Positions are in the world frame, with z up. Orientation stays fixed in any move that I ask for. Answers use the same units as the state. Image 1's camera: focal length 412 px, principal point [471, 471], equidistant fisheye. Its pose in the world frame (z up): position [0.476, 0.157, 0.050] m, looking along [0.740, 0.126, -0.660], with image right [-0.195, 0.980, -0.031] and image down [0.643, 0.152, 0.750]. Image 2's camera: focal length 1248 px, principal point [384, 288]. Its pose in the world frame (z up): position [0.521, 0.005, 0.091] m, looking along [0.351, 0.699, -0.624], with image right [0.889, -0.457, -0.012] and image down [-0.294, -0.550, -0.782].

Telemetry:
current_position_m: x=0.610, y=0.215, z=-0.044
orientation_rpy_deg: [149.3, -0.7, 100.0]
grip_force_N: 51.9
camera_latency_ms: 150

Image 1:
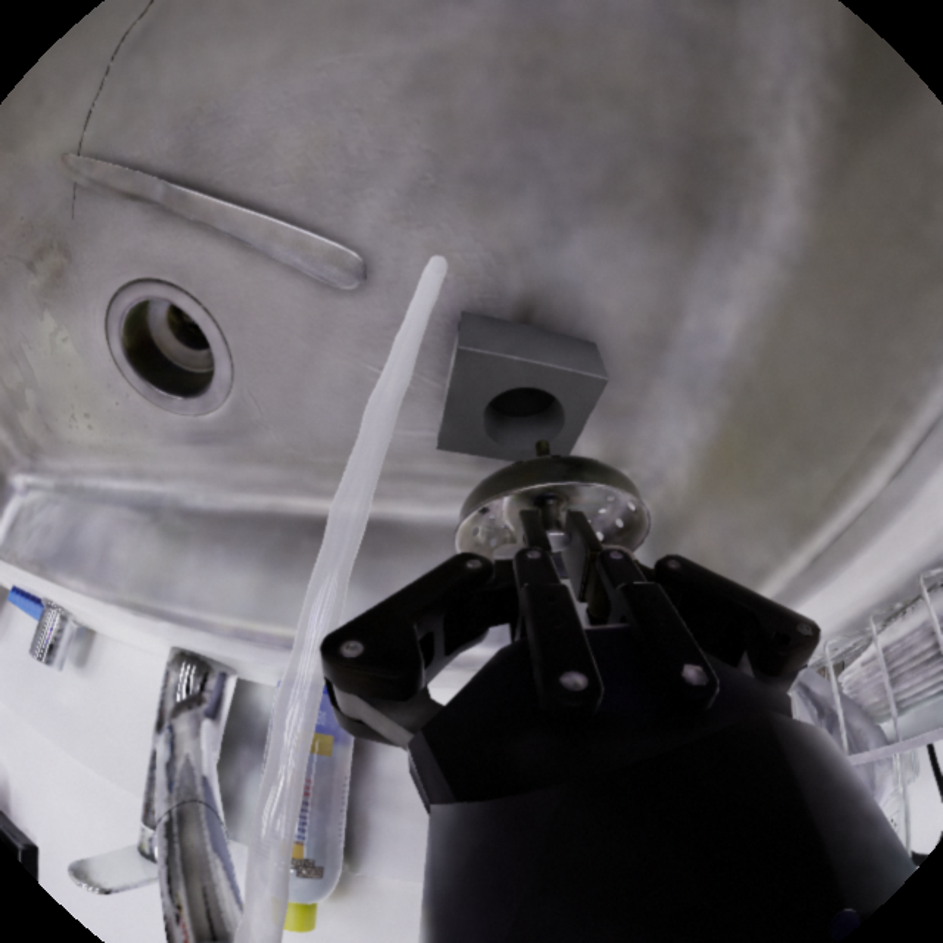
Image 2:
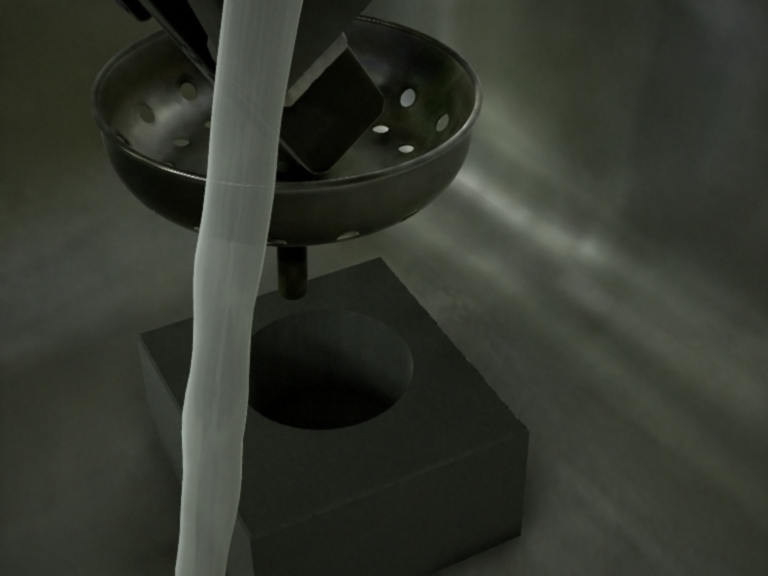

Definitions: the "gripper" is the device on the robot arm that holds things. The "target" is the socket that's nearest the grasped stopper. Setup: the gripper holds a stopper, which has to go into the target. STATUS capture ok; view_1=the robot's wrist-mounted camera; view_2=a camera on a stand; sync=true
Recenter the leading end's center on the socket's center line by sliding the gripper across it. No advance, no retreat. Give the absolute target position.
x=0.614, y=0.208, z=-0.044
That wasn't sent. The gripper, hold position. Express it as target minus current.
x=0.000, y=0.000, z=0.000
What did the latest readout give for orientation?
[149.3, -0.7, 100.0]
